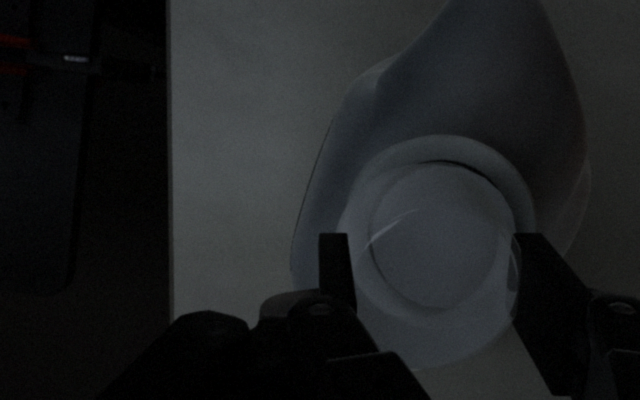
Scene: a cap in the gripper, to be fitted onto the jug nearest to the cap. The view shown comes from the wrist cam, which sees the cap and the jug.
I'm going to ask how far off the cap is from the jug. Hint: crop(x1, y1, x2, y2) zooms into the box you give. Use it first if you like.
crop(250, 70, 570, 390)
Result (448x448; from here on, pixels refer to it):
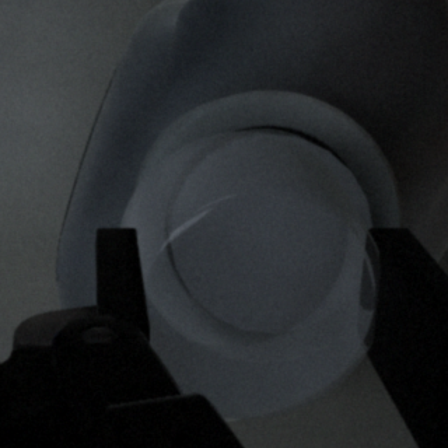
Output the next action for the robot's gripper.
Swing the cap's back end 6 degrees left and 16 degrees up in the image, pivoting on its leading end. Shift the cap 7 mm right and 1 mm up in the image. Then slide it straight on.
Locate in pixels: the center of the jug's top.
[271, 234]
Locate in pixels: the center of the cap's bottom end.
[235, 245]
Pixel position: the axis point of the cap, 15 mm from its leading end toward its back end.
[247, 279]
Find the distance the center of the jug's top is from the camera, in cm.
19.8 cm
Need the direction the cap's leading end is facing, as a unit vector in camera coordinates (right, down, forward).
[-0.02, -0.34, 0.94]
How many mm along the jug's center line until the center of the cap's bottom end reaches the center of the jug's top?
Unclear when looking along the axis: probably 0 to 17 mm. A look from the side would help.
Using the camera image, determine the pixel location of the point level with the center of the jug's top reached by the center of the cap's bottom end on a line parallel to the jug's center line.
[233, 239]
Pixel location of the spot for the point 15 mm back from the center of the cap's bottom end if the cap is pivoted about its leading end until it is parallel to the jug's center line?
[239, 256]
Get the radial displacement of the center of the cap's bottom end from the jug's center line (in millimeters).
8
